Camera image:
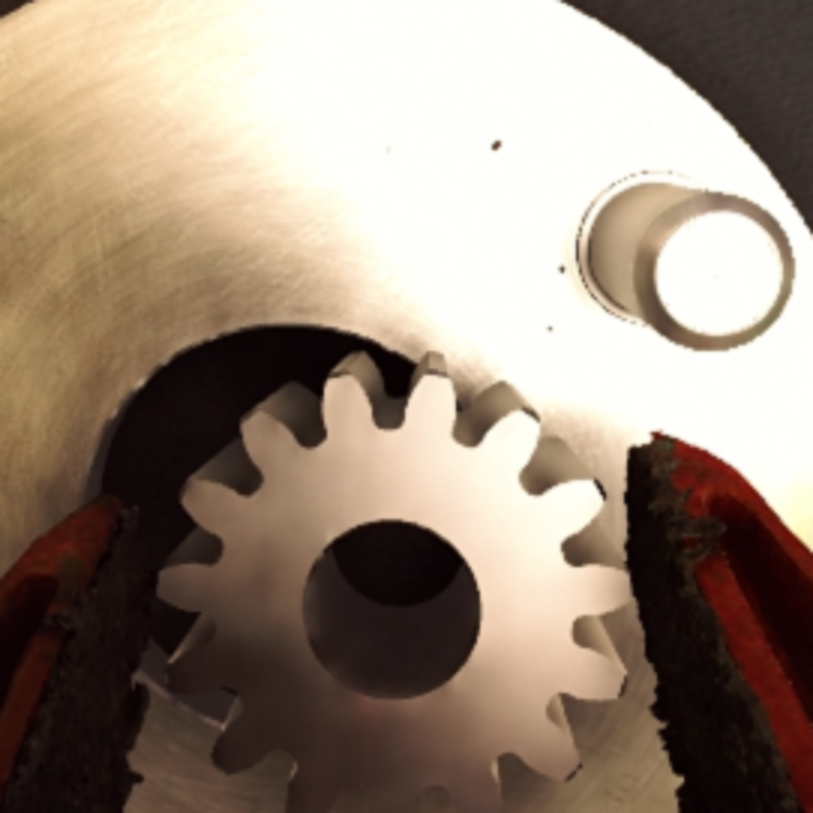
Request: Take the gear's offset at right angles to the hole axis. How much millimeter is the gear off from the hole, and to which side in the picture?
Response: 12.1 mm to the right

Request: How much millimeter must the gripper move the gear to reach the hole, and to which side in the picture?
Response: 12.1 mm to the left

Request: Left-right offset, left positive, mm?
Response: -12.1 mm

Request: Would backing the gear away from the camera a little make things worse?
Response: No

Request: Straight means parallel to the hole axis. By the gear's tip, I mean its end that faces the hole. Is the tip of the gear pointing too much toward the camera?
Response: No

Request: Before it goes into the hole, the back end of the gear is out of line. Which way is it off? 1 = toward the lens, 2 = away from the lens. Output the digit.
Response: 1
